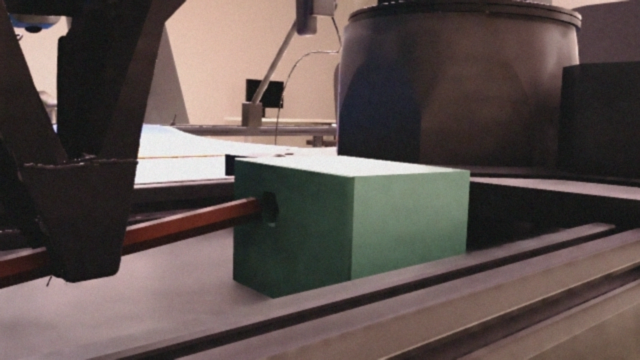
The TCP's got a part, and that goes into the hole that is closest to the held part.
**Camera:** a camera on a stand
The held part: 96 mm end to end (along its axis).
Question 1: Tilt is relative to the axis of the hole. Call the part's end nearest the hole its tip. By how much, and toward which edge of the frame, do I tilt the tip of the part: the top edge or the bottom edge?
8° toward the bottom edge
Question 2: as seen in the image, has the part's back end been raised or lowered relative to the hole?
it's been lowered.
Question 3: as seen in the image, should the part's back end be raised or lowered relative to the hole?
it should be raised.
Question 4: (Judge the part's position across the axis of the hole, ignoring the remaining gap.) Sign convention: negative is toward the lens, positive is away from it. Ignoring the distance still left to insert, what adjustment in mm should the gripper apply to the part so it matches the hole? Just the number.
-4.3
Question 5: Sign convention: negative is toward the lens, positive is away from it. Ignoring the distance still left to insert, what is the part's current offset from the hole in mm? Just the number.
4.3
